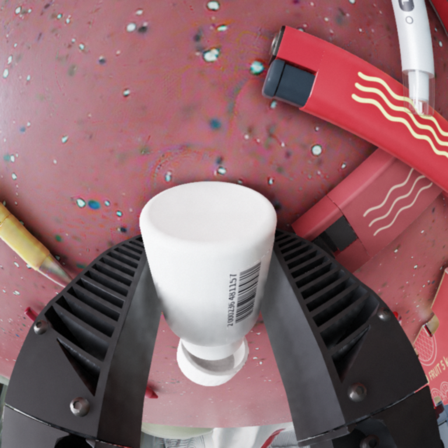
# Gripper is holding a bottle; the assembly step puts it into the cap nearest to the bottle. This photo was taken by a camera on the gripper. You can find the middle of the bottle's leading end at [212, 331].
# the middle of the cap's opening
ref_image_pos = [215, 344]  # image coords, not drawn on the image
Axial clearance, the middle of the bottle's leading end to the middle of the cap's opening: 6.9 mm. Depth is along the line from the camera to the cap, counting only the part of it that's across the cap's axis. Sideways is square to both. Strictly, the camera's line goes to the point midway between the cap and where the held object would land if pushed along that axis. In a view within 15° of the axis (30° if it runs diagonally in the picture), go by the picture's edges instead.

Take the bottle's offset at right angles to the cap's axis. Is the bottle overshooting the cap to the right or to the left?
left
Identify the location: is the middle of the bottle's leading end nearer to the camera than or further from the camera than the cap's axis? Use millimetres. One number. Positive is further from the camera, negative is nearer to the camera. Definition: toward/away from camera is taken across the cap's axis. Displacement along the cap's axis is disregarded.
0.6
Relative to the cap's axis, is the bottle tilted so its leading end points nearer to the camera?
no
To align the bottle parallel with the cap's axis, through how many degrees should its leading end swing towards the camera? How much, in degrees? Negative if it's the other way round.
8
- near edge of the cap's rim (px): [202, 368]
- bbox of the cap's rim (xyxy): [185, 319, 244, 372]
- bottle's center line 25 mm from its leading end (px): [210, 293]
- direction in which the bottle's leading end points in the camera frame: [-0.01, 0.84, 0.54]
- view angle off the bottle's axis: 31°
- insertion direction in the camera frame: [-0.28, 0.82, 0.49]
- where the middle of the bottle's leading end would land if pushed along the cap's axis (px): [208, 339]
